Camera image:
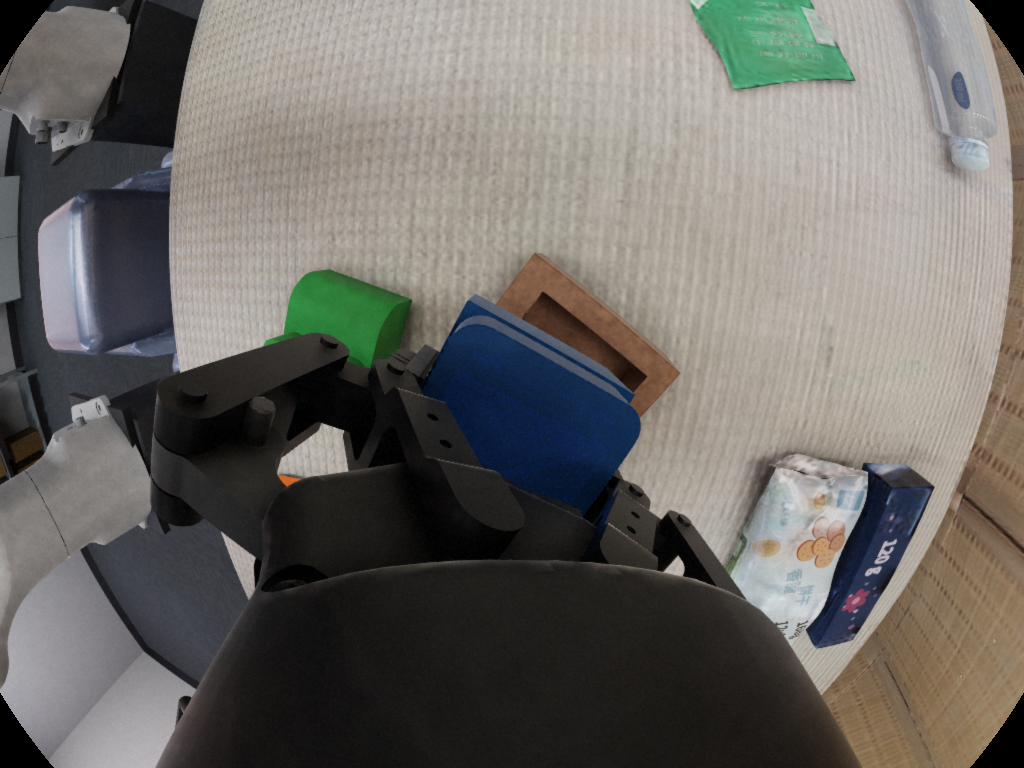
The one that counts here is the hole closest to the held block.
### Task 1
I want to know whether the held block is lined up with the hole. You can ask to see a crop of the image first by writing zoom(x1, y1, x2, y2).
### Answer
zoom(370, 220, 760, 610)
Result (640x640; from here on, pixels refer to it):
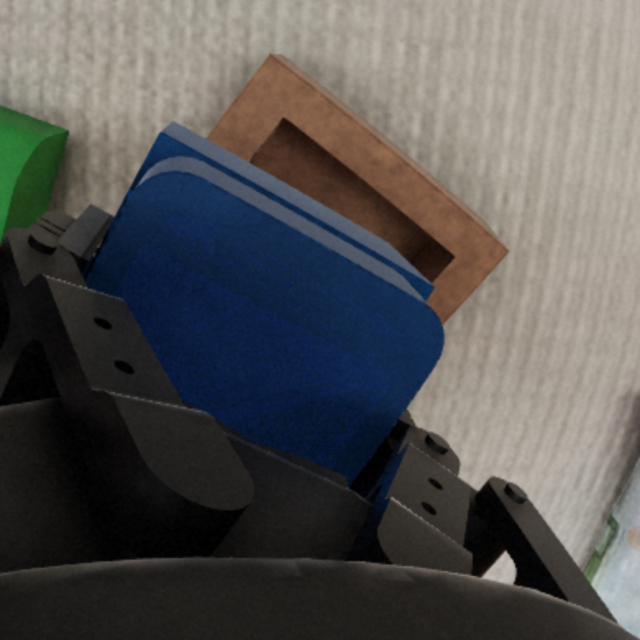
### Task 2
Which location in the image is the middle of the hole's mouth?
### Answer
[302, 270]
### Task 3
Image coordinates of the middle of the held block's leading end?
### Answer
[222, 290]
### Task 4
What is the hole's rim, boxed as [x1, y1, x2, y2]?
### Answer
[155, 116, 455, 405]
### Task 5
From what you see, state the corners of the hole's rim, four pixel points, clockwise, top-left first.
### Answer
[283, 116], [455, 256], [317, 405], [155, 283]
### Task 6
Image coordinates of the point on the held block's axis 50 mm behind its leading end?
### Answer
[226, 373]
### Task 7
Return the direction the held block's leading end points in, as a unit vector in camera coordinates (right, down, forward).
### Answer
[-0.03, -0.27, 0.96]
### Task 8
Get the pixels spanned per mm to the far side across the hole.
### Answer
3.2
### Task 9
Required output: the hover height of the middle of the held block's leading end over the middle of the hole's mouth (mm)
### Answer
32 mm
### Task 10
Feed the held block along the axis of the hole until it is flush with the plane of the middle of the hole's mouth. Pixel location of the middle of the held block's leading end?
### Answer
[240, 254]
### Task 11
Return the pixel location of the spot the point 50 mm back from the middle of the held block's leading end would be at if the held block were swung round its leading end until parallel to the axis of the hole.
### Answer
[176, 379]
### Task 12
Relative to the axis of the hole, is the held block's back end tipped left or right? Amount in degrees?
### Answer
Right, 10°
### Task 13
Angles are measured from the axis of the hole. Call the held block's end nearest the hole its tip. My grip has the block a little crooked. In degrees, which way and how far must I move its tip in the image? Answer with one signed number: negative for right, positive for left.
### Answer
-10°
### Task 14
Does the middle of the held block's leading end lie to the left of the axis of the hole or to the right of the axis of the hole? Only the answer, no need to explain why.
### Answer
Left
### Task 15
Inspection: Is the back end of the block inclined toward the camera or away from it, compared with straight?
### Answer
The back end is inclined 5° toward the camera.
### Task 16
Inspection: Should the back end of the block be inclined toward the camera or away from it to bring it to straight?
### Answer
The back end should be inclined 5° away from the camera.
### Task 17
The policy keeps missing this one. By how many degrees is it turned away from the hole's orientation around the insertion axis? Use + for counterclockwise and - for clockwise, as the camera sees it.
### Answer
8°
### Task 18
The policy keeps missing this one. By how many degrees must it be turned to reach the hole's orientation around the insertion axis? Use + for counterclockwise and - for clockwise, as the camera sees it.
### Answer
-8°
